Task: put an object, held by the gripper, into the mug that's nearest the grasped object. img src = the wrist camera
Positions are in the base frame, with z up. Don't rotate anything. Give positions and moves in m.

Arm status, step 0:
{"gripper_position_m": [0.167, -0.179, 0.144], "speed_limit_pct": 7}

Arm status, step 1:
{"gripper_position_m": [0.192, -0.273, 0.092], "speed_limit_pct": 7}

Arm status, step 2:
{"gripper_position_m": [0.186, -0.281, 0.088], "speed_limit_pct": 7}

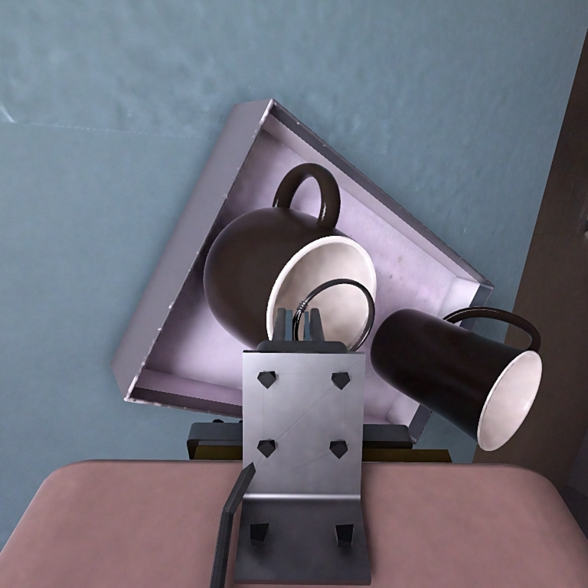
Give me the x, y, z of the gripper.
[0.186, -0.281, 0.088]
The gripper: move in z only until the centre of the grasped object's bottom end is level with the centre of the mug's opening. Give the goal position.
[0.186, -0.281, 0.078]
